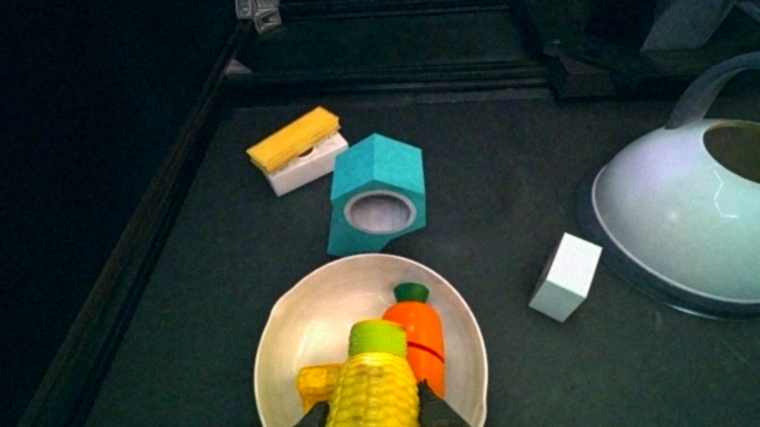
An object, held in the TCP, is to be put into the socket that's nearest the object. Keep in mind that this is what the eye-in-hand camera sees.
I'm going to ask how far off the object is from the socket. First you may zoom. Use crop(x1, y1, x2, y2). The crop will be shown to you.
crop(210, 47, 590, 427)
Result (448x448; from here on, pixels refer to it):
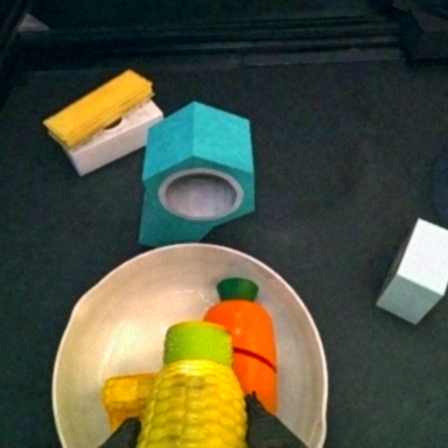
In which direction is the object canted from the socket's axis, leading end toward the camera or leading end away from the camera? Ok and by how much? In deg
away, 2°
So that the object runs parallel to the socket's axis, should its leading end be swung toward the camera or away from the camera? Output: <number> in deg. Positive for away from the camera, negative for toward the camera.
-2
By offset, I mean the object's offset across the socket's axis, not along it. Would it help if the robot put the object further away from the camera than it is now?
Yes
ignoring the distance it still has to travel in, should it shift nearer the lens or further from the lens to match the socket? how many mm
further from the lens, 2.5 mm
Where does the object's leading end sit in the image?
[198, 333]
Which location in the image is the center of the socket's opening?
[200, 196]
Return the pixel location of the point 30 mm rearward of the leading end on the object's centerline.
[195, 421]
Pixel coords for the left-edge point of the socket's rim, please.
[164, 196]
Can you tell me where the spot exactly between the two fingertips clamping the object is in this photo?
[191, 417]
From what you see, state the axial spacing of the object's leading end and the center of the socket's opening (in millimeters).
67.6 mm
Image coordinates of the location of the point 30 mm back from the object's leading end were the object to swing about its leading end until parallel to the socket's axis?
[197, 421]
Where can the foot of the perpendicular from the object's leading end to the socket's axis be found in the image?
[199, 335]
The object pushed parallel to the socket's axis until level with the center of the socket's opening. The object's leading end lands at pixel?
[200, 193]
